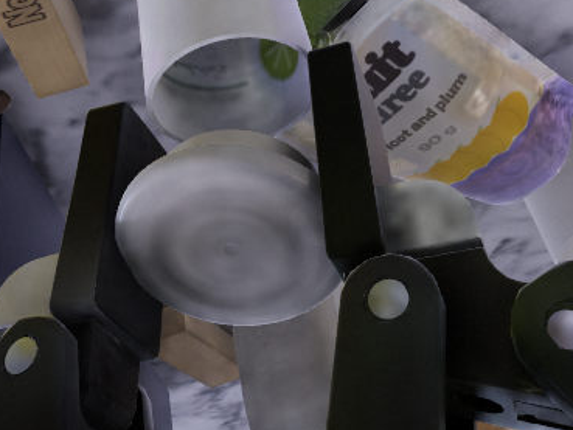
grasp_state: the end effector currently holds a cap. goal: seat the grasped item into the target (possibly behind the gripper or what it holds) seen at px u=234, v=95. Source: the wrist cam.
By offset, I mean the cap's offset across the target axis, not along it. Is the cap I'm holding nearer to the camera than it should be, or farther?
It's farther than it should be.
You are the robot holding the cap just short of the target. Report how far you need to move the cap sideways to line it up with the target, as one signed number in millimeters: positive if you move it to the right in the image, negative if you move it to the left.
+3 mm
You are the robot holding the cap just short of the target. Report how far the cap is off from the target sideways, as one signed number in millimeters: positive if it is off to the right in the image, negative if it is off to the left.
-3 mm
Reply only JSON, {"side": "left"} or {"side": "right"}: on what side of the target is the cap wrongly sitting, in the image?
{"side": "left"}
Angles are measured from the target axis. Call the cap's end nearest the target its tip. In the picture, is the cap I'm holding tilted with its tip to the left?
No
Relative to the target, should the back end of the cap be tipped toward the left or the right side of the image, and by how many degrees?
Toward the right side, 13 degrees
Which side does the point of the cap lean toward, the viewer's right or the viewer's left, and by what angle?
The viewer's right, 13°
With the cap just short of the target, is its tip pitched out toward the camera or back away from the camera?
Back away from the camera
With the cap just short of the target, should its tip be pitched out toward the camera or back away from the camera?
Out toward the camera
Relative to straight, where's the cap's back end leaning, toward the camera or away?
It's leaning toward the camera.
